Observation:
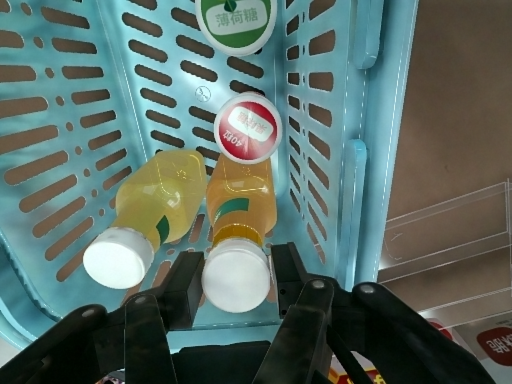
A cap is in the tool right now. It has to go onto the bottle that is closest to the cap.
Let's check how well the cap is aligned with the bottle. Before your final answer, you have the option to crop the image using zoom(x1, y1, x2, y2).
zoom(190, 210, 290, 310)
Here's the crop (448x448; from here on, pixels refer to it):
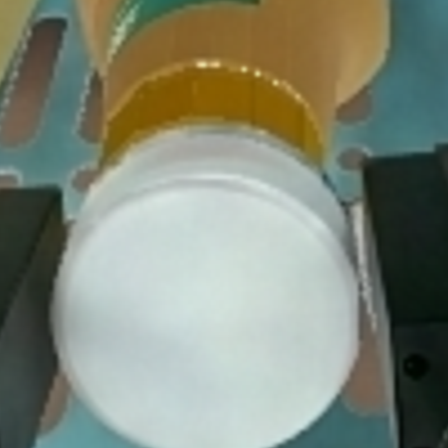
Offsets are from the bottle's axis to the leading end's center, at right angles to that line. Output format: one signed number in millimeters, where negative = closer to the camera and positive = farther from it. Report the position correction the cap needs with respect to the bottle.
-1.7
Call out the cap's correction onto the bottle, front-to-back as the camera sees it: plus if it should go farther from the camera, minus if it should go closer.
-1.7 mm
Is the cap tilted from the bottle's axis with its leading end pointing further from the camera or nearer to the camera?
further
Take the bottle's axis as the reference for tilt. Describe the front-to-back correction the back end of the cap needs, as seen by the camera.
Leaning away from the camera
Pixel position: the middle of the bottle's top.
(207, 213)
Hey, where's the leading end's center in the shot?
(213, 259)
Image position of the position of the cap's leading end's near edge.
(228, 122)
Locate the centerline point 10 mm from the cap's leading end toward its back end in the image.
(210, 295)
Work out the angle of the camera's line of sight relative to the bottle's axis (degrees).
39.1°
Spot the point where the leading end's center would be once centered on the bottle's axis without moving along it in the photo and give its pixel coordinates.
(203, 248)
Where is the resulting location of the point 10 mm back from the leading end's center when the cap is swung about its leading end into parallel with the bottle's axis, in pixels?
(208, 312)
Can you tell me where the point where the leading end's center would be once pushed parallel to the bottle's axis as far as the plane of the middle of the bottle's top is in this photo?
(217, 224)
